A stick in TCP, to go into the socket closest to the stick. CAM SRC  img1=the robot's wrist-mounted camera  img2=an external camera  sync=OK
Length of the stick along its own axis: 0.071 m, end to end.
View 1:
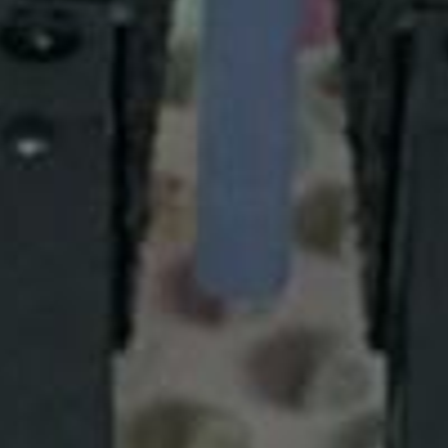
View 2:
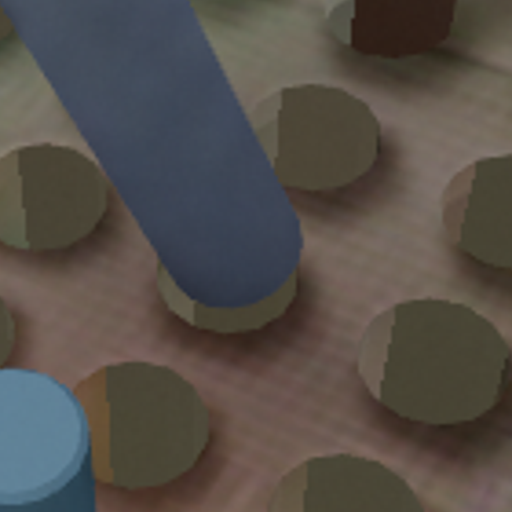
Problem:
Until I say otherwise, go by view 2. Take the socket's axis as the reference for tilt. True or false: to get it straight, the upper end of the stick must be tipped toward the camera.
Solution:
False
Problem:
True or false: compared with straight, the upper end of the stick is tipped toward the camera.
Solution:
True
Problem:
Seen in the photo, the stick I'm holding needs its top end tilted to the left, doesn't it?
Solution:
No
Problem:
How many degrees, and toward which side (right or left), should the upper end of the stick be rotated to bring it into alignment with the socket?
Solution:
15° to the right
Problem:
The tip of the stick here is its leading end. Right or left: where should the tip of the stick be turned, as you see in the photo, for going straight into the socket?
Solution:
left
